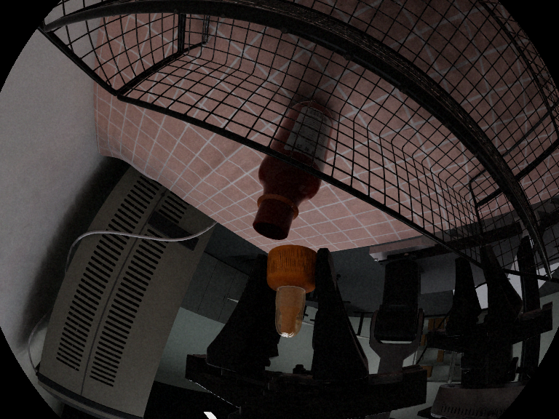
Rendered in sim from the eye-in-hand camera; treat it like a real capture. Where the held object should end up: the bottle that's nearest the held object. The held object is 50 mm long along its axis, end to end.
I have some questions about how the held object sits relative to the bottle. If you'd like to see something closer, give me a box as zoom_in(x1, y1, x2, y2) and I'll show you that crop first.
zoom_in(220, 160, 410, 350)
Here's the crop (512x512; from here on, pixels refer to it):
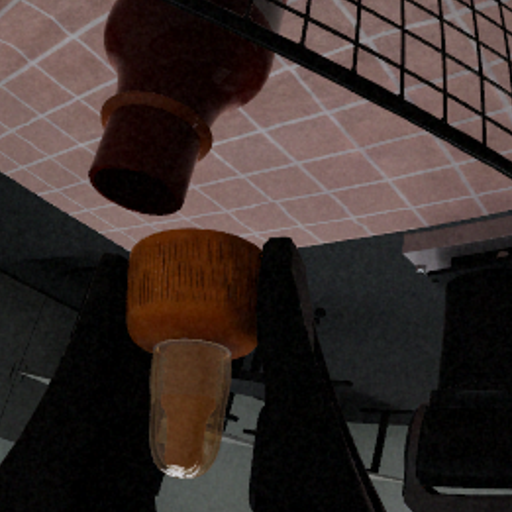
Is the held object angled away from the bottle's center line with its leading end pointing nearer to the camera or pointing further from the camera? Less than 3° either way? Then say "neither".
Further
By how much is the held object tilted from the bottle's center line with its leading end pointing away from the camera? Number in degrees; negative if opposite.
8
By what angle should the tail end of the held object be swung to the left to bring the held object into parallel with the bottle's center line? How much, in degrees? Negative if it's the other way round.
9
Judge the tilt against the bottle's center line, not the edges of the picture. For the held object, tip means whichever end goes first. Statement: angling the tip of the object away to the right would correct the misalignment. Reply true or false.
true
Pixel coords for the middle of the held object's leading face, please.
(199, 262)
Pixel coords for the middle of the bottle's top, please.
(134, 191)
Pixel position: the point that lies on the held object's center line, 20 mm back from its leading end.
(192, 343)
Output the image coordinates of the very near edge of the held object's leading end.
(213, 228)
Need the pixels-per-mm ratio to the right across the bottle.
4.1
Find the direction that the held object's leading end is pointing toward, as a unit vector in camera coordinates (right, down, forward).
[0.11, -0.77, 0.63]
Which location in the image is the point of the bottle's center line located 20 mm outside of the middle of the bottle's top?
(108, 265)
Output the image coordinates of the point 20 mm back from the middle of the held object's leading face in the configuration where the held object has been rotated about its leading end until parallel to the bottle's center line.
(175, 342)
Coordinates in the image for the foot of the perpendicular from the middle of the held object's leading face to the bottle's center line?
(118, 238)
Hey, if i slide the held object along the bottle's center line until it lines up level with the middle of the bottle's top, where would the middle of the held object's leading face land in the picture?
(212, 214)
